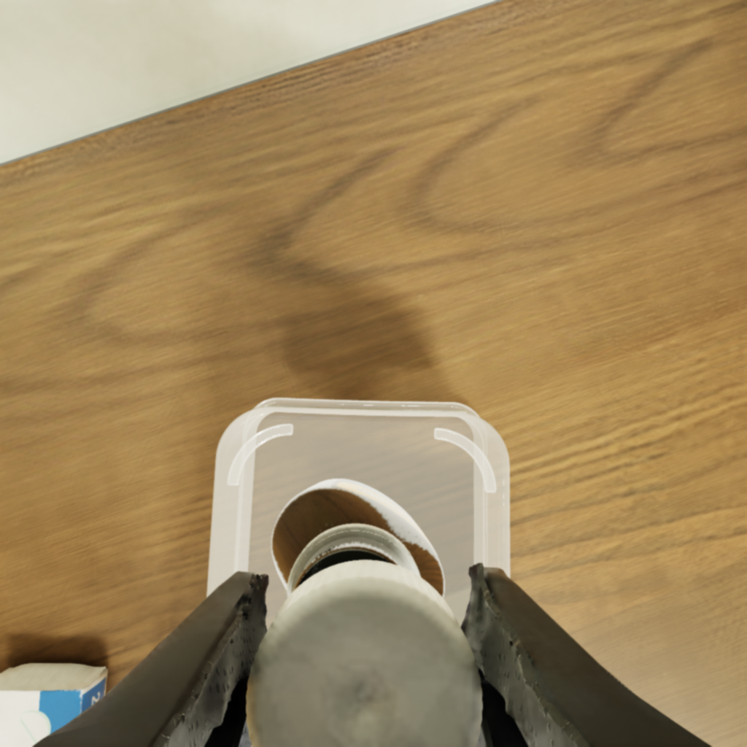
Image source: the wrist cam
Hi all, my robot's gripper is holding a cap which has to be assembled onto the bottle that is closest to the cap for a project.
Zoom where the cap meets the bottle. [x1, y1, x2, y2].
[170, 367, 550, 747]
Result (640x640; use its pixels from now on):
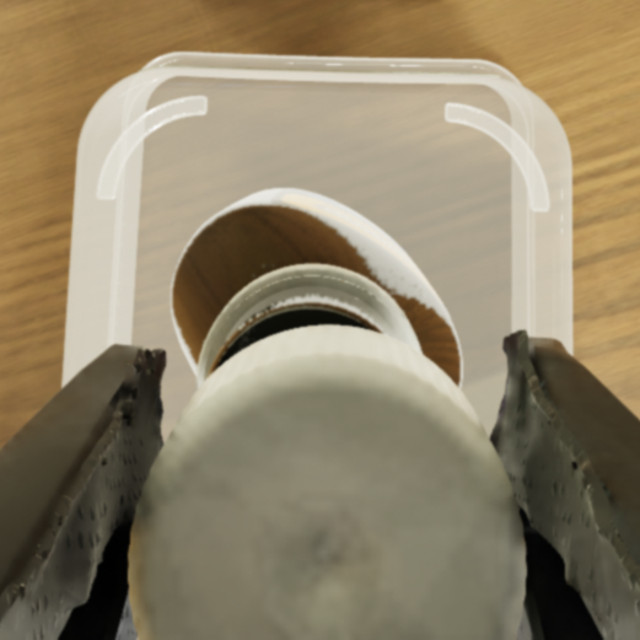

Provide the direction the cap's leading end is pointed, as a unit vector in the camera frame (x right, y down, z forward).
[-0.01, 0.17, 0.99]

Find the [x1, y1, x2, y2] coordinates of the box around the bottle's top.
[199, 304, 416, 529]

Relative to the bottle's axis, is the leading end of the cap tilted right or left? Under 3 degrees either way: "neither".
neither

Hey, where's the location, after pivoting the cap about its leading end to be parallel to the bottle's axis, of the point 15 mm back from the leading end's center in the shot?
(326,576)

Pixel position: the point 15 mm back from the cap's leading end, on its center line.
(327,566)

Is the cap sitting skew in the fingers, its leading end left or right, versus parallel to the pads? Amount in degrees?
Right, 1 degree

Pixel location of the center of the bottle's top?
(308,415)

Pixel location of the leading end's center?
(328,502)

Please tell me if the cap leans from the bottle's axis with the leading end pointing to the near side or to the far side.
Far side

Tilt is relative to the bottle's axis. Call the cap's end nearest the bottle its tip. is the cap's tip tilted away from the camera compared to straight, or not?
yes

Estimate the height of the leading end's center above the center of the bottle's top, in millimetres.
27.3 mm

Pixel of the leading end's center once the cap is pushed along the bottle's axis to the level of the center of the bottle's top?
(331,416)

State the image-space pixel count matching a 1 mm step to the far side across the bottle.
9.0
